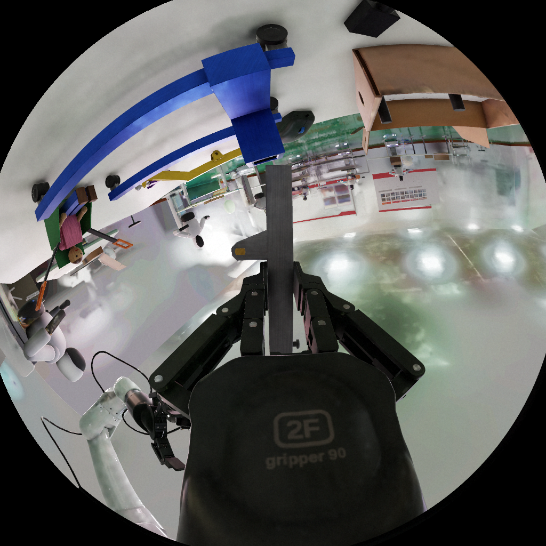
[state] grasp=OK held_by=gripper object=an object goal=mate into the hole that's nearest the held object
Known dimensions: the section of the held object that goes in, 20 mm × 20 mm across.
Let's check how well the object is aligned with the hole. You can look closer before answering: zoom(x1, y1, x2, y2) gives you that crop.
zoom(200, 120, 330, 250)
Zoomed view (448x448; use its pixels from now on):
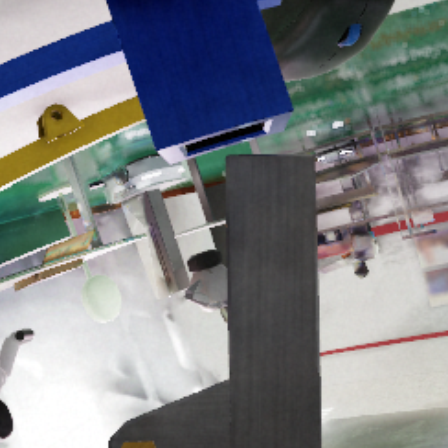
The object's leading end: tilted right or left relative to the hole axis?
right
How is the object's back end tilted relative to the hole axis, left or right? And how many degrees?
left, 15°
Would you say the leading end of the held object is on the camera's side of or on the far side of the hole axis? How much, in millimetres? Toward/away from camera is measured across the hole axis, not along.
Unclear from this view: probably between 9.0 mm to the camera's side and 6.0 mm to the far side. A closer look or another angle would help.
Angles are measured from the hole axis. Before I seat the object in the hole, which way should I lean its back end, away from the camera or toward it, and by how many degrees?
Away from the camera, by 15 degrees.
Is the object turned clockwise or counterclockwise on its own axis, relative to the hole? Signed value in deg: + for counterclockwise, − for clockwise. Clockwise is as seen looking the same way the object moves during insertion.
-2
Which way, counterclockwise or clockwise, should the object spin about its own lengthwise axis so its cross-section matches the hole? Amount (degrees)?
counterclockwise, 2°
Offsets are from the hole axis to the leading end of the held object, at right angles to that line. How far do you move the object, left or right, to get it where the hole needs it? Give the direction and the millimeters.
7.6 mm left
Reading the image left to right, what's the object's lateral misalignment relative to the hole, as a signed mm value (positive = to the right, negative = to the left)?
+7.6 mm
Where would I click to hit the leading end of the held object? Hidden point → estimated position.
(268, 167)
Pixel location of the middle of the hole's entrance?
(225, 139)
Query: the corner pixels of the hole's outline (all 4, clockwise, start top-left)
(180, 146), (269, 120), (266, 133), (187, 156)
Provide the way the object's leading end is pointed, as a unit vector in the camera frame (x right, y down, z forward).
[-0.02, -0.98, -0.18]
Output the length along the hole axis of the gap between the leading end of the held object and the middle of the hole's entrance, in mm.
10.5 mm
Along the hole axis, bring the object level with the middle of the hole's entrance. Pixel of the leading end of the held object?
(255, 126)
